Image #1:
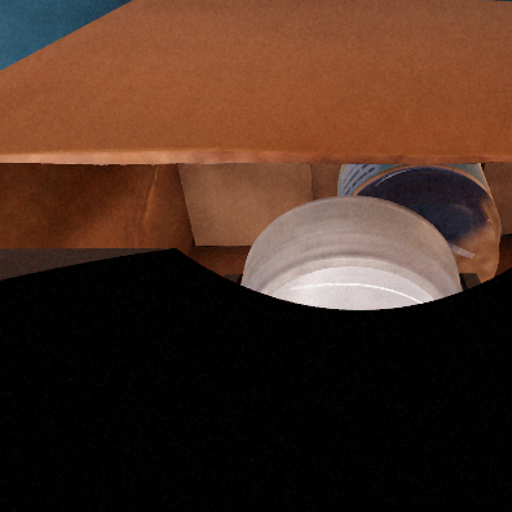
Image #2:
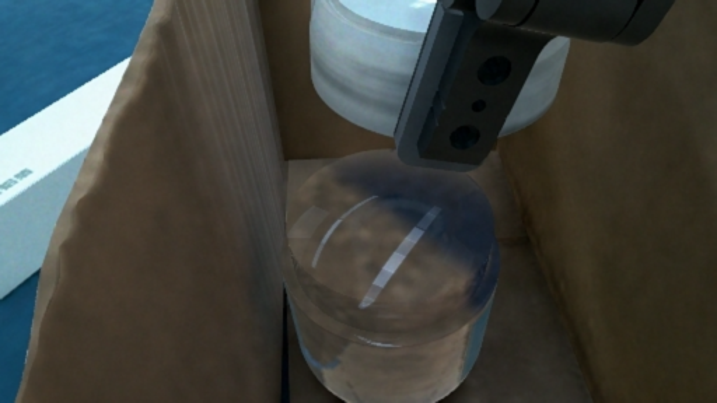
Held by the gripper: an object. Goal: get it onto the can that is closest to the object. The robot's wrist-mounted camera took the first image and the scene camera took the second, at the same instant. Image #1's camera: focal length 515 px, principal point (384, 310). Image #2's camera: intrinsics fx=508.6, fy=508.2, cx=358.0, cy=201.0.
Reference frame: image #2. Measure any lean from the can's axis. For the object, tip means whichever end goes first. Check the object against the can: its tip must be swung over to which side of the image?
Right
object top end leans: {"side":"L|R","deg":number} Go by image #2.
{"side":"R","deg":2}
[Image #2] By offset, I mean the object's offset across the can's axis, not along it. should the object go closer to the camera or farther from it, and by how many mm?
closer to the camera, 30 mm
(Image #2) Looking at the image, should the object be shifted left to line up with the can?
Yes
